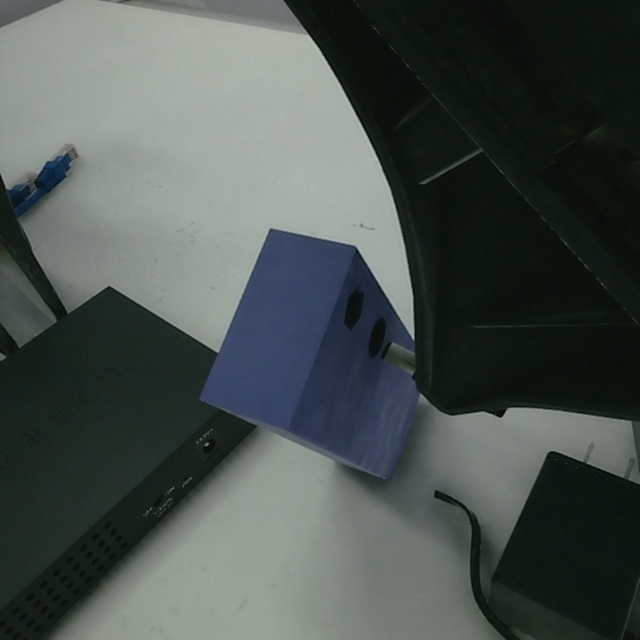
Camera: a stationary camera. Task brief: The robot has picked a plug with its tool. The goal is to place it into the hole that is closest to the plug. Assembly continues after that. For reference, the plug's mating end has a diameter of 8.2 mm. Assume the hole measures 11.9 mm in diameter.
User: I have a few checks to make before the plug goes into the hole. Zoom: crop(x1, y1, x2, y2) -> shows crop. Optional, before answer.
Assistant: crop(330, 300, 440, 410)
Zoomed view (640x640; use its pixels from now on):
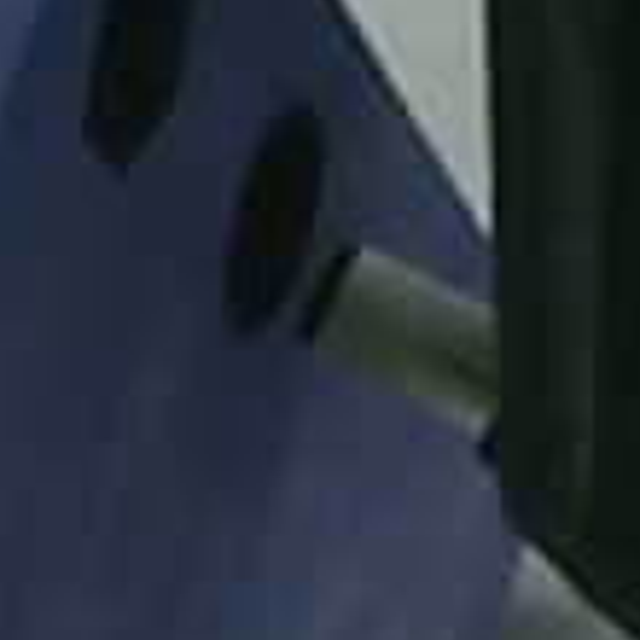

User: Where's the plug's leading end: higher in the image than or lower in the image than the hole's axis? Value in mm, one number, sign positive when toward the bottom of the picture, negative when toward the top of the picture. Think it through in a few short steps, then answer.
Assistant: Leading end at (319, 287), hole at (275, 219)
Gap along the axis ≈ 3.5 mm
Pushed straight in, it lands at (252, 269)
Its miss has a component of 53.4 px toward the bottom of the picture
Scale that way ≈ 20.68 px/mm
Offset = 53.4 / 20.68 = 2.6 mm
Answer: 2.6

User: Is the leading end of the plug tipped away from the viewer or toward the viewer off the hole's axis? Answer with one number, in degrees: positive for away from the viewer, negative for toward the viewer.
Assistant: -14

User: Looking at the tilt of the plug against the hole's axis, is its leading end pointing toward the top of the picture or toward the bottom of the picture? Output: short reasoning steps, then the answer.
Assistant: Leading end at (319, 287)
10 mm back along its center line: (509, 383)
If it were straight, that would be at (517, 342)
The difference has a component of 42.9 px toward the bottom of the picture
At about 21.29 px/mm, that's 42.9 / 21.29 = 2.0 mm
Its back end leans asin(2.0 / 10) = 12° that way, so its leading end points toward the top of the picture
Answer: up

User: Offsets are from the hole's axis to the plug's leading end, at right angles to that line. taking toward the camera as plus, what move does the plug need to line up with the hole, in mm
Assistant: -1.4 mm

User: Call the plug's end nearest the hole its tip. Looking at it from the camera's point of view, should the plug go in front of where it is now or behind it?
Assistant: behind
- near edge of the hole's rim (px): (236, 208)
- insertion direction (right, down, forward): [-0.88, -0.24, 0.41]
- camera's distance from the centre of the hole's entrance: 17.7 cm
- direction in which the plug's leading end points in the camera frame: [-0.88, -0.45, 0.18]
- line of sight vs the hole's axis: 71°
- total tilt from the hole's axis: 18°
